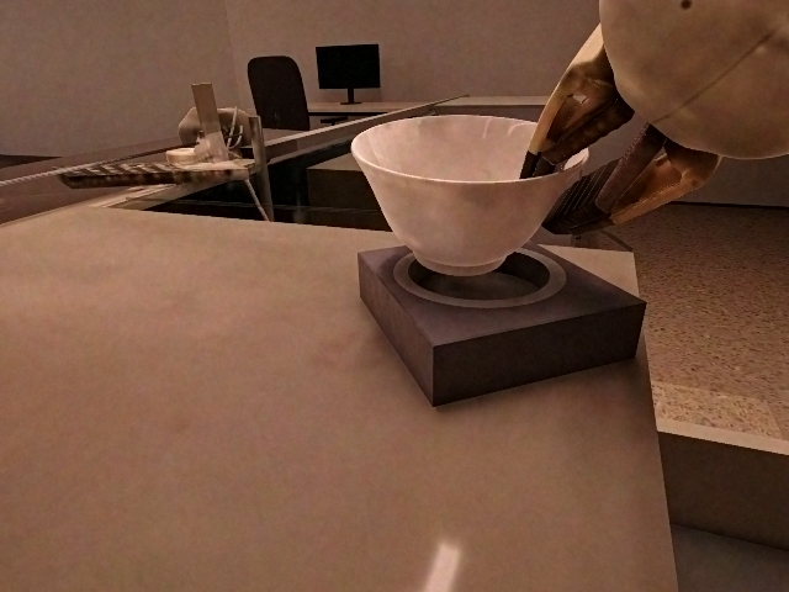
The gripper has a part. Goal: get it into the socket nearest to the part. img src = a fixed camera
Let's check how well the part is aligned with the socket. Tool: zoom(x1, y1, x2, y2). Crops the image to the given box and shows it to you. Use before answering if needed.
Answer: zoom(310, 100, 600, 390)
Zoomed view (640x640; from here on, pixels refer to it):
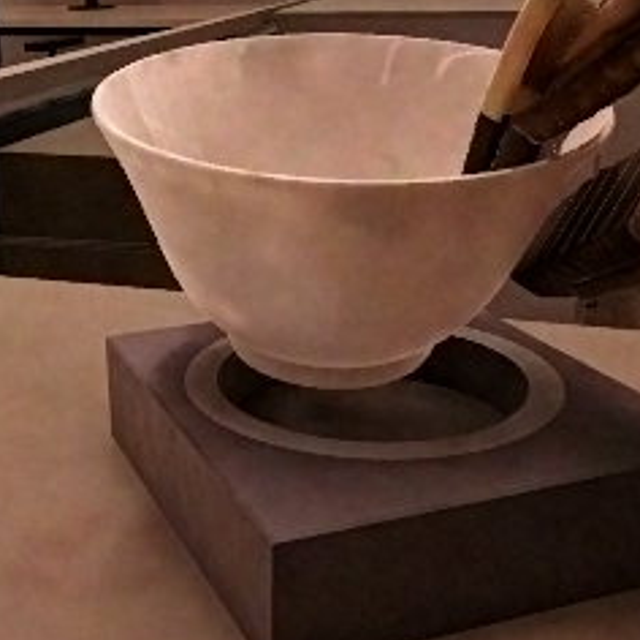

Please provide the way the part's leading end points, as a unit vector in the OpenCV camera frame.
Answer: [0.01, 0.84, 0.55]

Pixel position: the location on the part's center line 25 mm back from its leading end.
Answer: [334, 255]

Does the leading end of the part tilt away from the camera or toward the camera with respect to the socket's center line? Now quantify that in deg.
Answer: 8 degrees away

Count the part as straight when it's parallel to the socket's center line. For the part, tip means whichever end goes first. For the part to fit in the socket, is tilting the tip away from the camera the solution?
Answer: No

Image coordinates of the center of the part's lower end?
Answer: [329, 338]

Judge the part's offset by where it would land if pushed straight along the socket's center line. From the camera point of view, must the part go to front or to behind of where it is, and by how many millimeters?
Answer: To front, 12 mm

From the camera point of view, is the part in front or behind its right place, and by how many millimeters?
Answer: Behind, 12 mm

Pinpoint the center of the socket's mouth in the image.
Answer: [369, 375]

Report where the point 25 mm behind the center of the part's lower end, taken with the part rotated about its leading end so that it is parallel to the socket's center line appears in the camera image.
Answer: [331, 251]

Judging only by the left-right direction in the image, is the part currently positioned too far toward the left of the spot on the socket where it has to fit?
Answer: Yes

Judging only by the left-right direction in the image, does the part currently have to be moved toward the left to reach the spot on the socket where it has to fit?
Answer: No

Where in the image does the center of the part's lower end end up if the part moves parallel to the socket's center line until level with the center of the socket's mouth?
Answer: [328, 358]

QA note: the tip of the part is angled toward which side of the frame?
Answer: Left

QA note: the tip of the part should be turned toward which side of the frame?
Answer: Right
